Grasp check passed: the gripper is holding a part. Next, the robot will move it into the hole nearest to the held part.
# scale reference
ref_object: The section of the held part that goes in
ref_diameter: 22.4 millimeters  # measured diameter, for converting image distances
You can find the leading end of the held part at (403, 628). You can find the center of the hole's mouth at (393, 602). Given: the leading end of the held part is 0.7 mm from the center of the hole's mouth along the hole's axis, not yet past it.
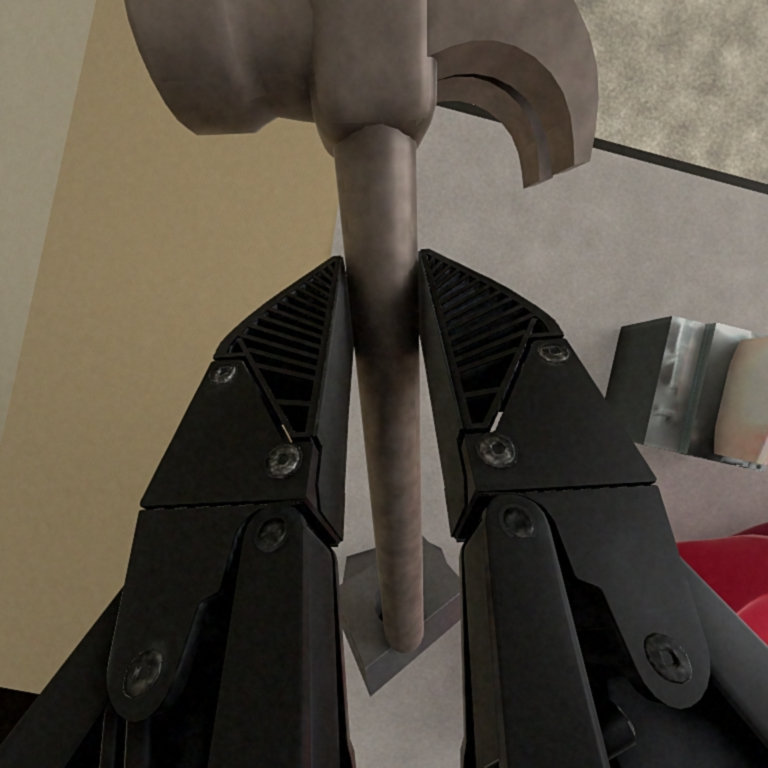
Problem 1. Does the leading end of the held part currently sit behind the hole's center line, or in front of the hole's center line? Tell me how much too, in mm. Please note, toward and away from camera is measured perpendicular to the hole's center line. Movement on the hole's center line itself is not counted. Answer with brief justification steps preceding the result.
Leading end at (403, 628), hole at (393, 602)
Gap along the axis ≈ 0.7 mm
Pushed straight in, it lands at (403, 629)
Its miss has a component of 28.4 px toward the viewer
Scale that way ≈ 1.89 px/mm
Offset = 28.4 / 1.89 = 15.0 mm
Answer: 15.0 mm in front
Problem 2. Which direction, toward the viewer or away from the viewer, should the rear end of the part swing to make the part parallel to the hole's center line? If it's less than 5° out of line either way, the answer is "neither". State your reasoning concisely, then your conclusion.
If it were straight, the part would be seen about 28° from end-on
It's seen about 27° from end-on
Its rear end leans 28 - 27 = 1° toward the viewer, so its leading end points away from the viewer
Answer: neither
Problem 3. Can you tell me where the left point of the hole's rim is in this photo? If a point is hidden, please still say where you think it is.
(373, 604)
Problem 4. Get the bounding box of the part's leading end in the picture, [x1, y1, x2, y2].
[384, 607, 423, 653]
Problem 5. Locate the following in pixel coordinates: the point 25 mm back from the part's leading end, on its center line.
(402, 601)
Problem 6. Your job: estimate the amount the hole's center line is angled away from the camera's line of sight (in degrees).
31
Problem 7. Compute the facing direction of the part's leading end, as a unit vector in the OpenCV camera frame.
[0.06, 0.92, 0.39]
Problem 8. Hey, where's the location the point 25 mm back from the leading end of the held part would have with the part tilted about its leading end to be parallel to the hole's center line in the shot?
(401, 600)
